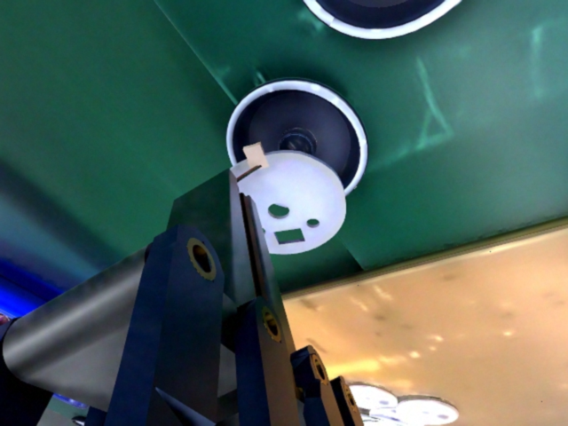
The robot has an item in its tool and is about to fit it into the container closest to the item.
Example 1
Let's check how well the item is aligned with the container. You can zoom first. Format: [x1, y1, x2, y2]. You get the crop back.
[160, 0, 420, 260]
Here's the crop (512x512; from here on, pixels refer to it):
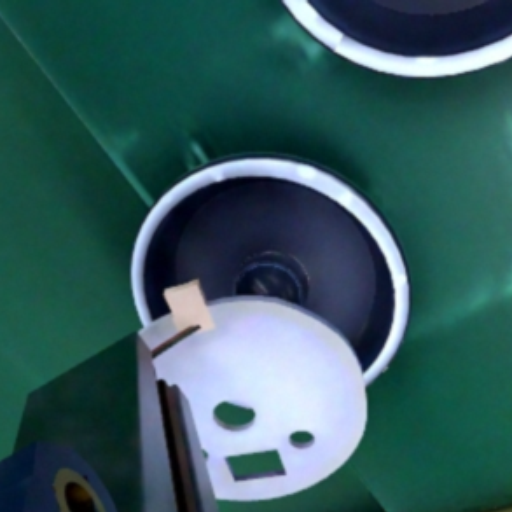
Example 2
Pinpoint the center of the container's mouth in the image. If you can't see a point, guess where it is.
[264, 303]
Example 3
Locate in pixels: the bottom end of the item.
[229, 404]
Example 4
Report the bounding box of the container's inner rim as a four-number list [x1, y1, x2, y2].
[145, 176, 392, 402]
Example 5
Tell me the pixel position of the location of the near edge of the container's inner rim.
[309, 186]
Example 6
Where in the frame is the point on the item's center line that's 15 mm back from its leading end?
[222, 458]
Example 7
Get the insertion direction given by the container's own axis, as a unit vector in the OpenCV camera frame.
[0.22, -0.64, 0.74]
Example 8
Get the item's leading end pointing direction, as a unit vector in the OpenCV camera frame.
[0.08, -0.70, 0.71]
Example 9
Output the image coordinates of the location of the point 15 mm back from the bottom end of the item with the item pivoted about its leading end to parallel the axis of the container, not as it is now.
[211, 453]
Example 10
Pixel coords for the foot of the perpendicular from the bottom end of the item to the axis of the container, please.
[234, 381]
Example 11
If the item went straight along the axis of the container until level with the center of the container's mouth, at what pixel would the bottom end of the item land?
[260, 325]
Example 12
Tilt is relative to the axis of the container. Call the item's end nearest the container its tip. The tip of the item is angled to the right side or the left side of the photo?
It is angled to the left side.
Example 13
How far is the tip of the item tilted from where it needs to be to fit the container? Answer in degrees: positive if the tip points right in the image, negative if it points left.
-9°
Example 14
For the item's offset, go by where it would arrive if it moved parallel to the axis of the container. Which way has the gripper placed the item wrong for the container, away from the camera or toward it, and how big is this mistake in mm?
Away from the camera, 6 mm.
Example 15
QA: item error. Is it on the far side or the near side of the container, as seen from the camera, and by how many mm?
Far side, 6 mm
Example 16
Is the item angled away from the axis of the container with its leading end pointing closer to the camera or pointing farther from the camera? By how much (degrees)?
1° closer
